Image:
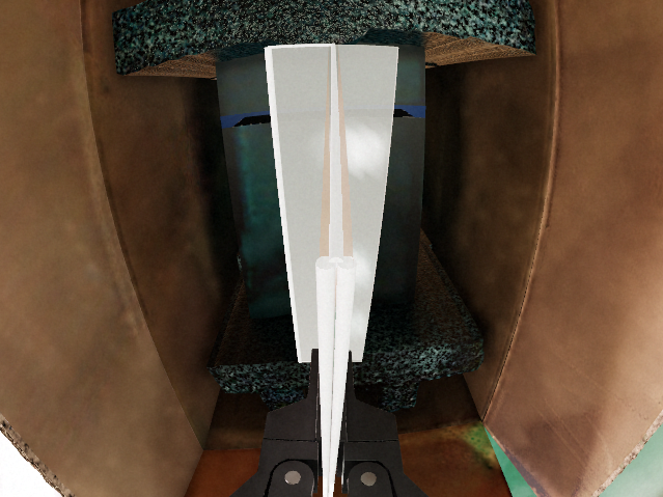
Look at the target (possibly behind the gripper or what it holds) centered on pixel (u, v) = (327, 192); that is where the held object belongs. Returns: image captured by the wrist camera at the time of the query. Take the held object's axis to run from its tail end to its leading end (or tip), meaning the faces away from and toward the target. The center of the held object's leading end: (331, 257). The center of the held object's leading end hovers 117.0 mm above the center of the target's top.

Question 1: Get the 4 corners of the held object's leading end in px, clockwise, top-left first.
(264, 45), (397, 45), (361, 360), (298, 360)

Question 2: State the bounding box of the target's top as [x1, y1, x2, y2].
[213, 44, 425, 318]

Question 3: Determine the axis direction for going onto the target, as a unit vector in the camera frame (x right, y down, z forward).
[0.01, -0.52, 0.85]

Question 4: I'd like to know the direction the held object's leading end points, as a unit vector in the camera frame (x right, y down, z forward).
[0.01, -0.76, 0.66]

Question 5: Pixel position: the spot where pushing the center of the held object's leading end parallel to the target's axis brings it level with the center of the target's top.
(327, 192)

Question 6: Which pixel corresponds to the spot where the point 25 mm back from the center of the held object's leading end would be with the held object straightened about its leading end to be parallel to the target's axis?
(333, 282)

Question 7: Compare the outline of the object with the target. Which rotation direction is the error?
Clockwise

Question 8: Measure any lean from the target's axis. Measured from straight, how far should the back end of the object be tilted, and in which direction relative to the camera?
18°, toward the camera

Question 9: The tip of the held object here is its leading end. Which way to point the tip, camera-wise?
Away from the camera.

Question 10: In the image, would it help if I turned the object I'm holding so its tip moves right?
No

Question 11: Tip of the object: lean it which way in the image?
Left

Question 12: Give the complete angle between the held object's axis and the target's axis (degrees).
18°
